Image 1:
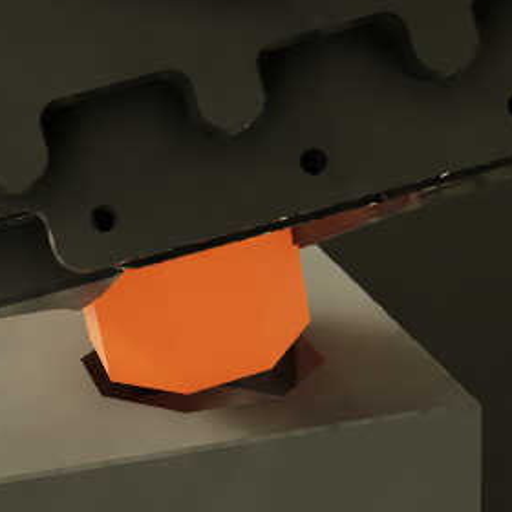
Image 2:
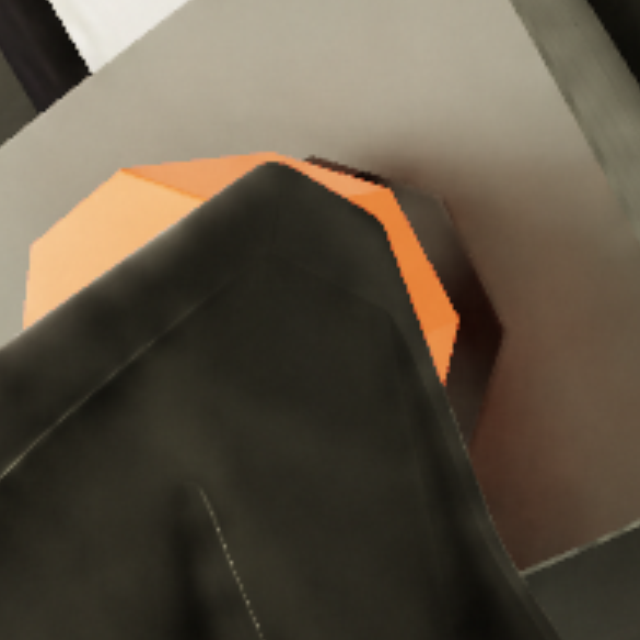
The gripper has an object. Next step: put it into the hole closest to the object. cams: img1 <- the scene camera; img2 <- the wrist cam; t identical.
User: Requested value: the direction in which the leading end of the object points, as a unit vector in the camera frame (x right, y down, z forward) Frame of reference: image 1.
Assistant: [0.23, 0.85, 0.48]
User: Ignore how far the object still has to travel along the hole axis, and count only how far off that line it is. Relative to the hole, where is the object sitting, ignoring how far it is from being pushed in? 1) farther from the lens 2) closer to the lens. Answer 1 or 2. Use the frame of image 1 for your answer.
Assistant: 1
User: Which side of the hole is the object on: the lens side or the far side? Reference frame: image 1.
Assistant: the far side
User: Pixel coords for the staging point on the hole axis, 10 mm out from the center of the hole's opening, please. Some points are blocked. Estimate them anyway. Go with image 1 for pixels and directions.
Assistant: (197, 294)
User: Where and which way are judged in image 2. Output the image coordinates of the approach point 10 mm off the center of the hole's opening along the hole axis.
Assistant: (268, 348)
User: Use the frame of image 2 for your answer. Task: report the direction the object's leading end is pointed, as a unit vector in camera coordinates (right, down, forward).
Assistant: [0.55, -0.12, 0.83]
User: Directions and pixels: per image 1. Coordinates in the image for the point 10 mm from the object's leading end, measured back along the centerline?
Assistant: (186, 271)
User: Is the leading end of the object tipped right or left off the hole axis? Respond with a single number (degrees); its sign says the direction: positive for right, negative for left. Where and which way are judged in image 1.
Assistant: 7
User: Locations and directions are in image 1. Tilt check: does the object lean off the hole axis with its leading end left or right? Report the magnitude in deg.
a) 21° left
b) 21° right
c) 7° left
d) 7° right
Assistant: d
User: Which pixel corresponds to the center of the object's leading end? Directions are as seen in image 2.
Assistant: (300, 329)
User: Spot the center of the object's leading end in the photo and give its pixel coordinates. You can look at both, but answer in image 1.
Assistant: (198, 331)
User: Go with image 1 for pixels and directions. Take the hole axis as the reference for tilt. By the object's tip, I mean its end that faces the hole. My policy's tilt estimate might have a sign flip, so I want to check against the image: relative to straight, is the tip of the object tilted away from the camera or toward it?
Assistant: The tip is tilted away from the camera.
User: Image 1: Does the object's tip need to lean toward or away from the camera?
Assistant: It needs to lean toward the camera.
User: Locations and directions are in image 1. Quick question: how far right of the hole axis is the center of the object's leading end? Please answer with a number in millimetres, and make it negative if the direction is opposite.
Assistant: -0.1
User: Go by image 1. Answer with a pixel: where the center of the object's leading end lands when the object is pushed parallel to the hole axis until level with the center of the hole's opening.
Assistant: (200, 355)
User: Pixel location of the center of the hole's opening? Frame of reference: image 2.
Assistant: (324, 343)
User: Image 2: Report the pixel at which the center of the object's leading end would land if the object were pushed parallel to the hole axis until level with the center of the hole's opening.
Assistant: (320, 327)
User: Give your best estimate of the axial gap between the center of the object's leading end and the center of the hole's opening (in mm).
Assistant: 3.7 mm
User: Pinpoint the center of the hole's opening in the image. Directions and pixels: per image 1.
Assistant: (201, 359)
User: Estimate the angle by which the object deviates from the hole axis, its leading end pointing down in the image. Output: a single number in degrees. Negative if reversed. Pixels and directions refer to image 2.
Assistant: -9
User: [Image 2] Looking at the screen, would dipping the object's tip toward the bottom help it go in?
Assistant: Yes
